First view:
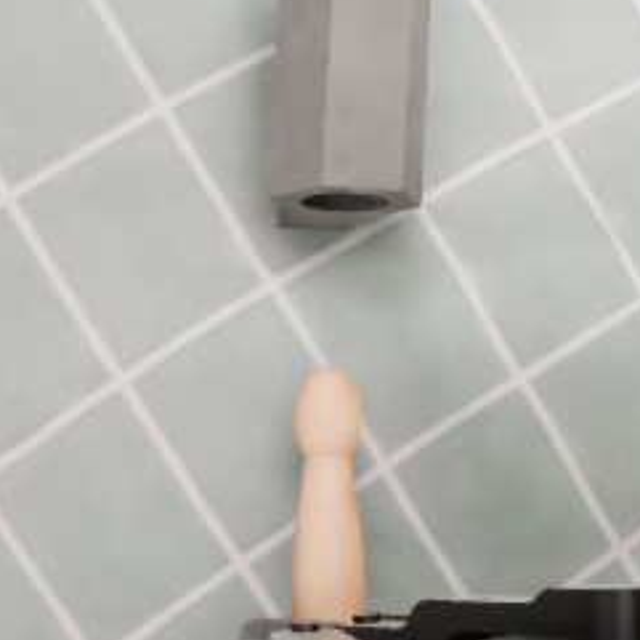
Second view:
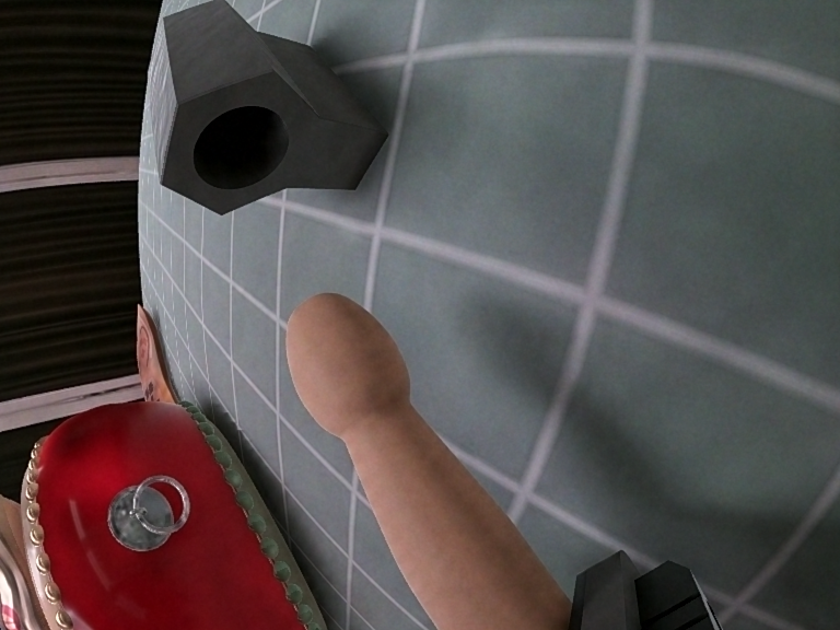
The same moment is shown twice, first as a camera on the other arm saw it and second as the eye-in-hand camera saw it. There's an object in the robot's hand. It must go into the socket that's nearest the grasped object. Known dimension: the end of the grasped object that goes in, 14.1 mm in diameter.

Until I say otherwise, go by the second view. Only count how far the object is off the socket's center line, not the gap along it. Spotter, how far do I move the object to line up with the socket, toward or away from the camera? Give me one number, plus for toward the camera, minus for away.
+2 mm
